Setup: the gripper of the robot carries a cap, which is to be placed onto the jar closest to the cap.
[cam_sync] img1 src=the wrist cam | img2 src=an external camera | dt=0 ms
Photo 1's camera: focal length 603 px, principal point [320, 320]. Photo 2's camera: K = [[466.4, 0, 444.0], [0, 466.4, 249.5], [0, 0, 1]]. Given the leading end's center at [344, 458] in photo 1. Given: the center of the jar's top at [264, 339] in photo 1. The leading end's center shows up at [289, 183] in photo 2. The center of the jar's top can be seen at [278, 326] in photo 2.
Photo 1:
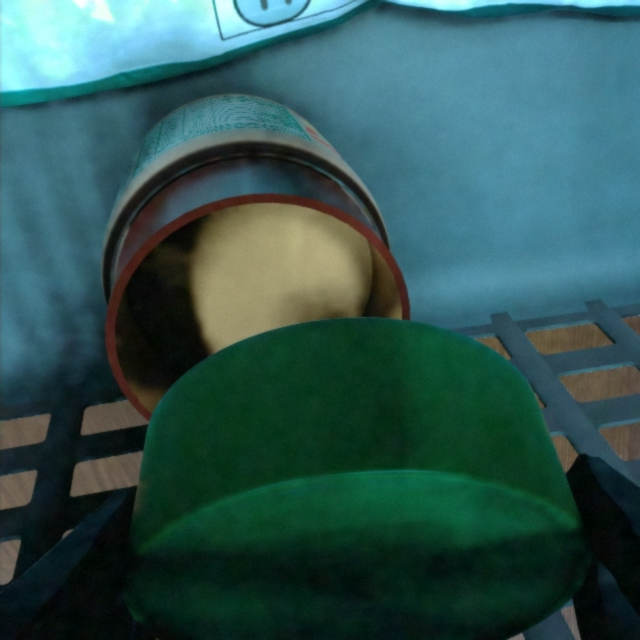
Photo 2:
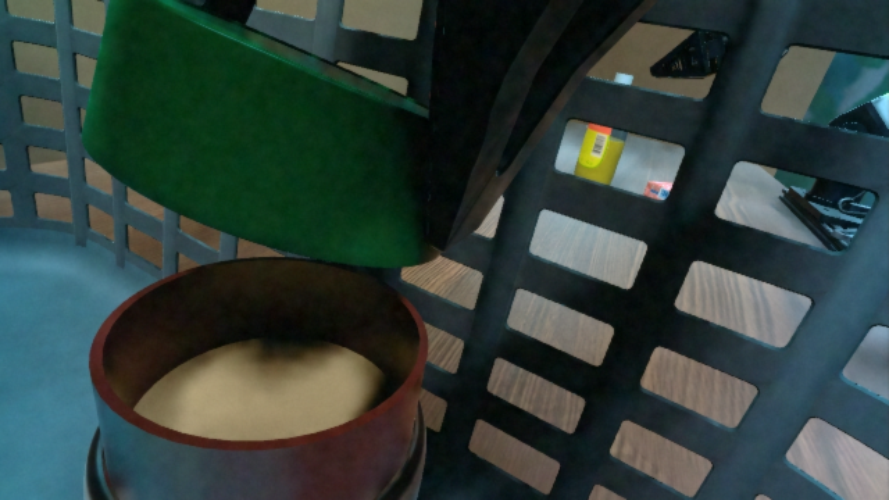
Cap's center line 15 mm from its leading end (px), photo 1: [352, 540]
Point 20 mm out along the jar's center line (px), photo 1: [278, 403]
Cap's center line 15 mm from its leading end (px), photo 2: [313, 112]
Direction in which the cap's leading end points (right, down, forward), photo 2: [-0.40, 0.87, 0.29]
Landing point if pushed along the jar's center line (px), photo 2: [285, 287]
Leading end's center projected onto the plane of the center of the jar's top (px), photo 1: [318, 377]
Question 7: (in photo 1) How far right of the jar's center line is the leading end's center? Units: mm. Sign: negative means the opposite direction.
+8.4
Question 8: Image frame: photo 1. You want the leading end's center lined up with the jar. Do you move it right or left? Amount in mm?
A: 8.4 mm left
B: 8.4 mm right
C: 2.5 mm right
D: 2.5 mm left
A
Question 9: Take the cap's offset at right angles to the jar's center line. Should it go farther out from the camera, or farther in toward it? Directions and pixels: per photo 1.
Farther in toward the camera, 12.3 mm.
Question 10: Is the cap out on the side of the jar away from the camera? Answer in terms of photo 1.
Yes
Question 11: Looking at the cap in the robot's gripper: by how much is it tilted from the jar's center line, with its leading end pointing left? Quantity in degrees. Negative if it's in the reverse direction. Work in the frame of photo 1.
-10
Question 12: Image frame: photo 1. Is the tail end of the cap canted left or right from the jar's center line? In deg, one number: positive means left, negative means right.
+10
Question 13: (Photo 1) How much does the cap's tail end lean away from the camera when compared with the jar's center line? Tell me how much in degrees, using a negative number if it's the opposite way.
+11
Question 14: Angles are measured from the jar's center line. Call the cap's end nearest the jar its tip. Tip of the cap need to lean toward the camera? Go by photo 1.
No
